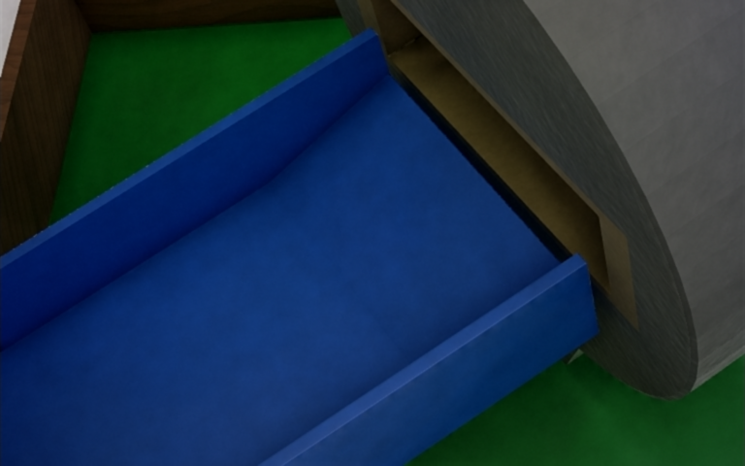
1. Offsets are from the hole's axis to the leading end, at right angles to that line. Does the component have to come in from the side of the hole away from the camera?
Yes

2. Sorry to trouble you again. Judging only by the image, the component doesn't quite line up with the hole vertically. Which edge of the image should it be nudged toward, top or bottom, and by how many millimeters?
Top, 7.7 mm
